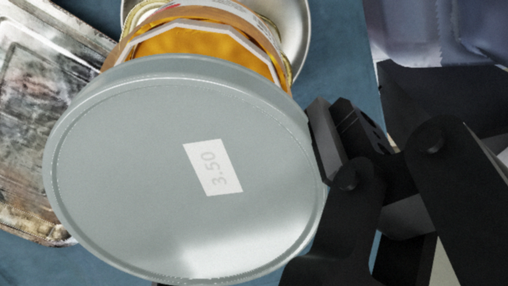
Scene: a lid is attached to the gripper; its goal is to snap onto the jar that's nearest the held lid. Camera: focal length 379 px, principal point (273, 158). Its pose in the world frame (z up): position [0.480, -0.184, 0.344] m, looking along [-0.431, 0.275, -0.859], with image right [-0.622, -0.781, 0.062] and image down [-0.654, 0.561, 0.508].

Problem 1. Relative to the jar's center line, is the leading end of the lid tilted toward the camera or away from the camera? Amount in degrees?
Toward, 6 degrees
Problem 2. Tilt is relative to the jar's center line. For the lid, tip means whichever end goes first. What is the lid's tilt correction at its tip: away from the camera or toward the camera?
The tip needs 6° away from the camera.
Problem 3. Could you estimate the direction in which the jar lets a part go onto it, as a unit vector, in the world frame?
[0.00, 0.00, -1.00]
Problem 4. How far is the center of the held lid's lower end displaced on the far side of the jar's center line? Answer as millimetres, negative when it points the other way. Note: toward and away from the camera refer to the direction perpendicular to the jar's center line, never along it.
0.6
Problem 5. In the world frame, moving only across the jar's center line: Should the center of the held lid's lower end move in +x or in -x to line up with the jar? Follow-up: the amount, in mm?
+x, 4.1 mm
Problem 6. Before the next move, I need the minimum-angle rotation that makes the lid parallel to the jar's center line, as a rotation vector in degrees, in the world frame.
[5, 3, 0]
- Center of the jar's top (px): (197, 117)
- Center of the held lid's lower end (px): (195, 177)
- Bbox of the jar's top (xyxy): [103, 24, 286, 191]
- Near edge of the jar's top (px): (217, 28)
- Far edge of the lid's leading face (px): (175, 258)
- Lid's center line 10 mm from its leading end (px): (190, 197)
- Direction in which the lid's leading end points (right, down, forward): [-0.02, -0.59, 0.81]
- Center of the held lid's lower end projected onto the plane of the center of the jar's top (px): (207, 121)
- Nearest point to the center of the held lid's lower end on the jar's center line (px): (182, 173)
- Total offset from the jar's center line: 4.5 mm
